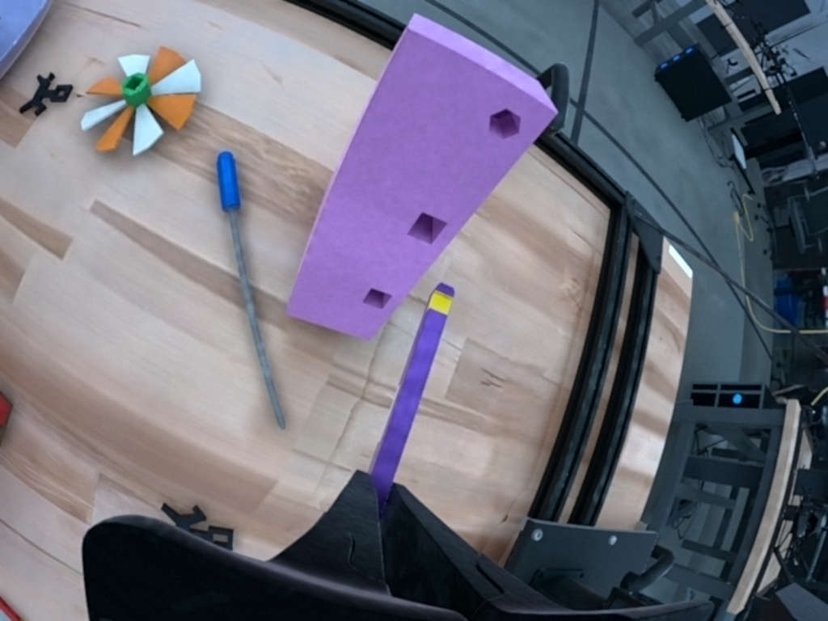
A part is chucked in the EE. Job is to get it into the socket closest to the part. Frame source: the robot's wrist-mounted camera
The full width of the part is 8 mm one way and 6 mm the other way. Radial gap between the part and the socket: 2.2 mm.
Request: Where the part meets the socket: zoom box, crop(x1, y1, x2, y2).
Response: crop(290, 190, 520, 420)
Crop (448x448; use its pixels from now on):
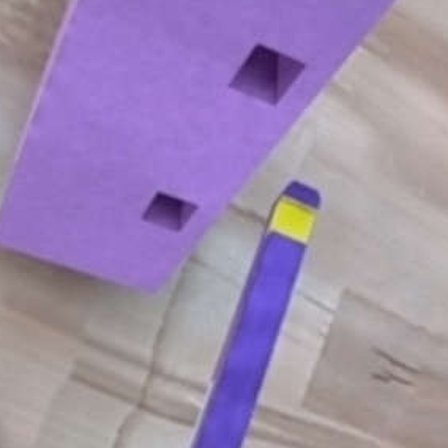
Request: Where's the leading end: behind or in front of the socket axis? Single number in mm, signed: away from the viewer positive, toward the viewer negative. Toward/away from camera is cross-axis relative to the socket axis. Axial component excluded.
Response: +1.1
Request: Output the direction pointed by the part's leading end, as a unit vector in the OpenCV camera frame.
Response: [0.31, -0.85, 0.43]
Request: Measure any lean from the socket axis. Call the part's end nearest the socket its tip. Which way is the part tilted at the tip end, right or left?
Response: Right
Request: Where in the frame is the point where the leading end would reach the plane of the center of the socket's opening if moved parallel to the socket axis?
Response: (301, 81)
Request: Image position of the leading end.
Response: (299, 192)
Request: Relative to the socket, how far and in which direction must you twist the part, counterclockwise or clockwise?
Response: Twist it 9° clockwise.
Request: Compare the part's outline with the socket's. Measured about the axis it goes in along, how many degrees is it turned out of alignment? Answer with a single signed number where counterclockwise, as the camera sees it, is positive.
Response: +9 degrees
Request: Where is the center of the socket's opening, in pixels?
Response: (266, 75)
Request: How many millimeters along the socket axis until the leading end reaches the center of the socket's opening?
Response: 26.7 mm
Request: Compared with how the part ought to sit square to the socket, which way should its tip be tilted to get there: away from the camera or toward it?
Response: Away from the camera
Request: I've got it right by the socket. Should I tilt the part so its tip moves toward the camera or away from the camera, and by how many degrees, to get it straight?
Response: Tip away from the camera, 9°
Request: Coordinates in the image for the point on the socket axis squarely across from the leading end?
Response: (260, 186)
